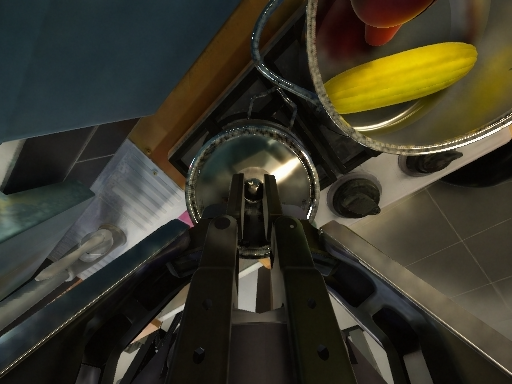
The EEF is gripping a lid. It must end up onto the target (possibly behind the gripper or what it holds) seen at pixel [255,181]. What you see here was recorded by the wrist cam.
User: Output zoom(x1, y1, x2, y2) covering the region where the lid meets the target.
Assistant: zoom(140, 90, 340, 290)
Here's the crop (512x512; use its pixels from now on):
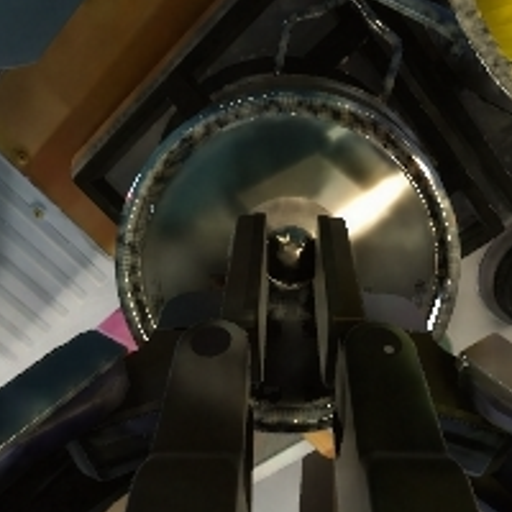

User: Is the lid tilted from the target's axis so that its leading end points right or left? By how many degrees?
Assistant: 0°

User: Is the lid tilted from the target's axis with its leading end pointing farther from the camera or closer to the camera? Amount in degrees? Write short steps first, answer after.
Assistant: Leading end at [288, 259]
10 mm back along its center line: [289, 258]
If it were straight, that would be at [284, 273]
The difference has a component of 14.9 px closer to the camera
At about 3.32 px/mm, that's 14.9 / 3.32 = 4.5 mm
Its back end leans asin(4.5 / 10) = 27° that way, so its leading end points farther from the camera
So: farther, 27°

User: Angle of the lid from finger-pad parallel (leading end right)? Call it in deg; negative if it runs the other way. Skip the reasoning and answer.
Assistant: 1

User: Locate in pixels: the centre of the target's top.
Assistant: [296, 233]

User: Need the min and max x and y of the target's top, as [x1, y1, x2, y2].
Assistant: [155, 74, 445, 353]

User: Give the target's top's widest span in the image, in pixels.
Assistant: 293 px

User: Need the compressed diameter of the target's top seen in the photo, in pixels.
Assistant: 276 px

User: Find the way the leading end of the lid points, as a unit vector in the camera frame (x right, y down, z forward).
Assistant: [-0.03, 0.04, 1.00]

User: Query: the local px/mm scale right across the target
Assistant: 2.9

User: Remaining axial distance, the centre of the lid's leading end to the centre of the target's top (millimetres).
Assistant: Can't tell exactly from this far: roughly 11 to 26 mm. A closer look would settle it.

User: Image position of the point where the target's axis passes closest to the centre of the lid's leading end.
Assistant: [289, 260]

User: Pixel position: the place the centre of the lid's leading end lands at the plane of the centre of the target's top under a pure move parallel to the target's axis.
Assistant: [296, 232]
